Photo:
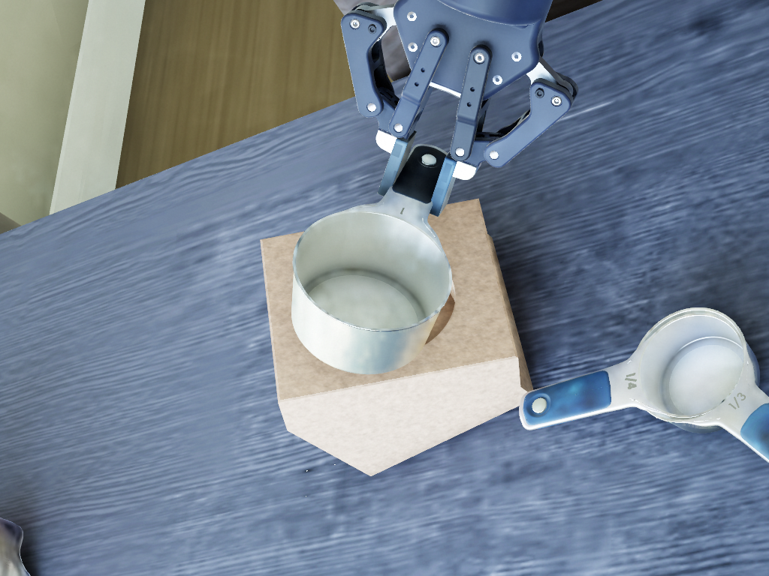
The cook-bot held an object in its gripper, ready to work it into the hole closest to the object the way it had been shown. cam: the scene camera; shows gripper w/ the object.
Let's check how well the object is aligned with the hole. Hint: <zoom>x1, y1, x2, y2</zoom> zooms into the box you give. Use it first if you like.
<zoom>140, 170, 520, 550</zoom>
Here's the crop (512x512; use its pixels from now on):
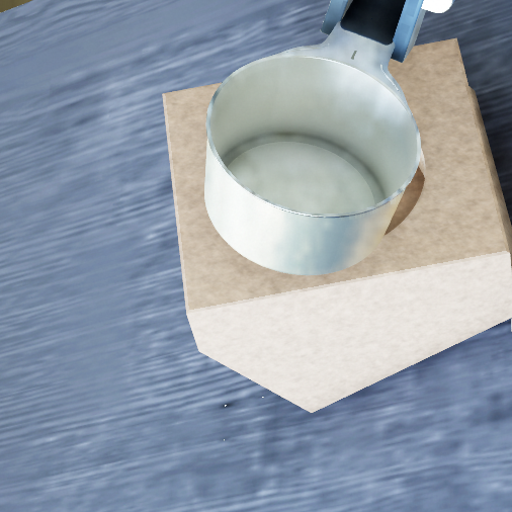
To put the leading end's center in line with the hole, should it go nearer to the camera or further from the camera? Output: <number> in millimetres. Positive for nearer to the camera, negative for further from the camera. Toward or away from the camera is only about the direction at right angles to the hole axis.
-29.9
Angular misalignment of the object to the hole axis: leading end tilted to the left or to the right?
left
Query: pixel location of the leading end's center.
(296, 203)
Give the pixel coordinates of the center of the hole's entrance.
(330, 175)
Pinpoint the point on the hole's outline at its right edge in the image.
(423, 155)
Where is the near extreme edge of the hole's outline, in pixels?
(347, 250)
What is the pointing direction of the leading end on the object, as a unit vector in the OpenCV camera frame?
[-0.17, 0.65, 0.74]
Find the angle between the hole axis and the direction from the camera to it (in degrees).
38
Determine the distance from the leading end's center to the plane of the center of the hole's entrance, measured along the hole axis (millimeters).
24.6
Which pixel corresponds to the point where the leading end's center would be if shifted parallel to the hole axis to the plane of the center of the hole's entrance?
(304, 237)
